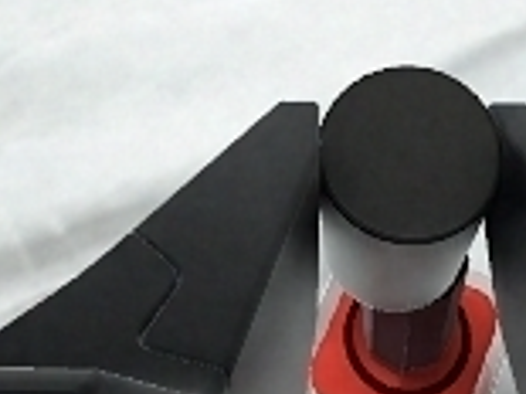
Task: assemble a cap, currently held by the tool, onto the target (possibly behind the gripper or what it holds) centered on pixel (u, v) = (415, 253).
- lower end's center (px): [393, 239]
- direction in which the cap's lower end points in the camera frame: [0.03, 0.43, 0.90]
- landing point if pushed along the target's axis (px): [393, 243]
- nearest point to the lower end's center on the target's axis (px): [416, 249]
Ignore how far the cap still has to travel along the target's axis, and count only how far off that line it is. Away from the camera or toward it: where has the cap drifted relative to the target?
Away from it
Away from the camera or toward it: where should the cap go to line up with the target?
Toward it
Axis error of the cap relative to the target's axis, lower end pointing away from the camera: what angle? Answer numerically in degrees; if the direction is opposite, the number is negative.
8
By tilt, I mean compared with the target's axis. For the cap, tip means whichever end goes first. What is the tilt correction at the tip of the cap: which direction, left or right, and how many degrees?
Right, 2°
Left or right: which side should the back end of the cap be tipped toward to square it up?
Left
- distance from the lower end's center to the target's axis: 3 mm
